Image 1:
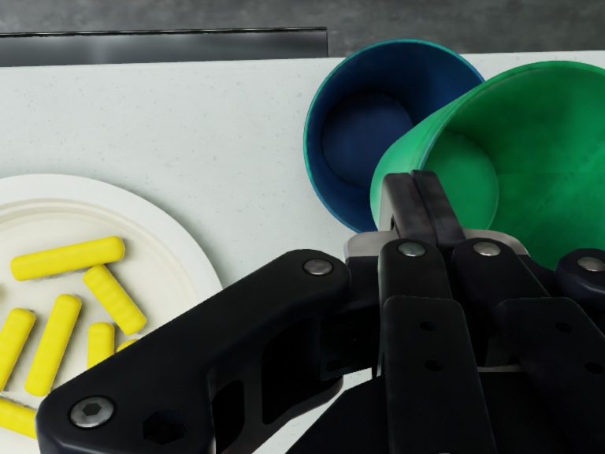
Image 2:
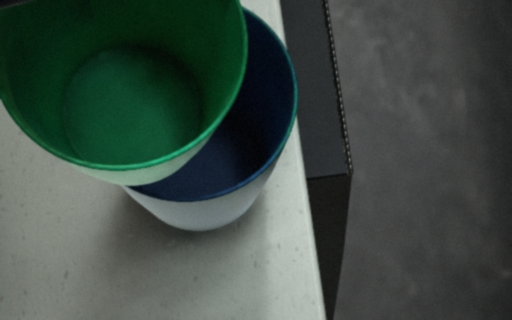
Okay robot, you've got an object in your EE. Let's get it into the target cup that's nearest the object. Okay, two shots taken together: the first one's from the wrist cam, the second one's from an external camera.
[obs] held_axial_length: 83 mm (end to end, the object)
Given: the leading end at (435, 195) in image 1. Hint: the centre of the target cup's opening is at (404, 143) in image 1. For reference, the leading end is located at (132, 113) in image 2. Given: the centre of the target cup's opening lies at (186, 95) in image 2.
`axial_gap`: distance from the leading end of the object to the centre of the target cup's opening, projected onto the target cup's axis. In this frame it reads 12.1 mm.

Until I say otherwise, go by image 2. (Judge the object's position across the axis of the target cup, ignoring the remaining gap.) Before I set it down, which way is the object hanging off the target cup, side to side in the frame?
Left

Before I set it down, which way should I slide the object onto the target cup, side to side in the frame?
Right

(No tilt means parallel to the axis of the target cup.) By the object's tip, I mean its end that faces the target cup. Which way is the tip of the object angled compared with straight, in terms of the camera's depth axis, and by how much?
Away from the camera, 6°

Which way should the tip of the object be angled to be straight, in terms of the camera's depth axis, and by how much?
Toward the camera, 6°

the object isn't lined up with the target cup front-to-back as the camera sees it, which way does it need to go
back, away from the camera

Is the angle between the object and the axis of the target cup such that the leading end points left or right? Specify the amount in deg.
1° left
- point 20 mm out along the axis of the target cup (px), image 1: (417, 144)
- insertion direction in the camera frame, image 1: [-0.08, -0.15, 0.99]
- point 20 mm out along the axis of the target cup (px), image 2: (183, 74)
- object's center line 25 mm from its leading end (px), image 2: (128, 94)
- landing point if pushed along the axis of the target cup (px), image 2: (135, 125)
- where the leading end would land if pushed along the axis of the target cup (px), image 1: (427, 191)
